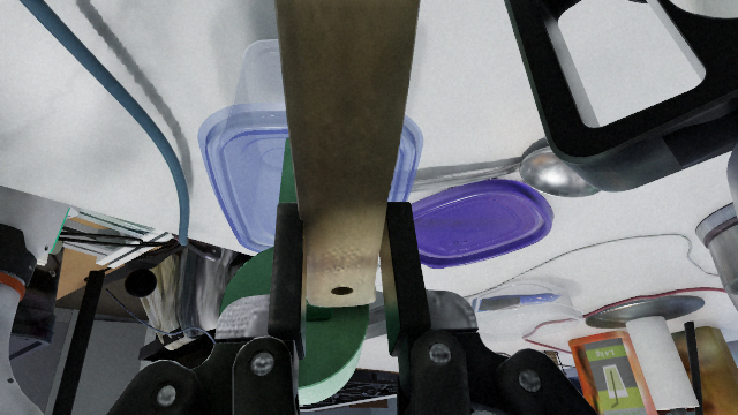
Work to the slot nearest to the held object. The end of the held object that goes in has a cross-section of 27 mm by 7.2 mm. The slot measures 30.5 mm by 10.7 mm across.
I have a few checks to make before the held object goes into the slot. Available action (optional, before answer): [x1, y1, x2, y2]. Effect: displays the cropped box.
[170, 95, 490, 415]
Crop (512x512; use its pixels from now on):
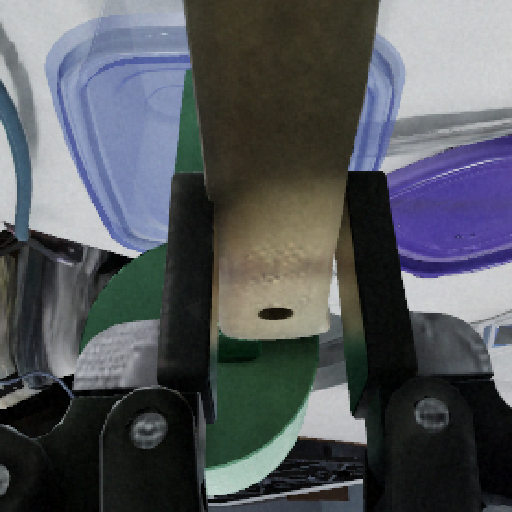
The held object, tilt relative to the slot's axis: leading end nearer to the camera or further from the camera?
Nearer
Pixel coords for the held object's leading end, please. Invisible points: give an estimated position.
(275, 328)
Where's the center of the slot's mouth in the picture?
(200, 343)
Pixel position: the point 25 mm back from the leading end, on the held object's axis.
(277, 289)
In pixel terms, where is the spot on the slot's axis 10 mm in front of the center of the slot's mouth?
(197, 331)
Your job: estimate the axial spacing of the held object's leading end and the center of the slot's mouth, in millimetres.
3.7 mm
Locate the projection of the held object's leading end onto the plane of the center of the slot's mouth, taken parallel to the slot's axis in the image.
(275, 332)
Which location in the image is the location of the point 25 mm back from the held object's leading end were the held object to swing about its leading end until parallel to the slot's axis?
(277, 293)
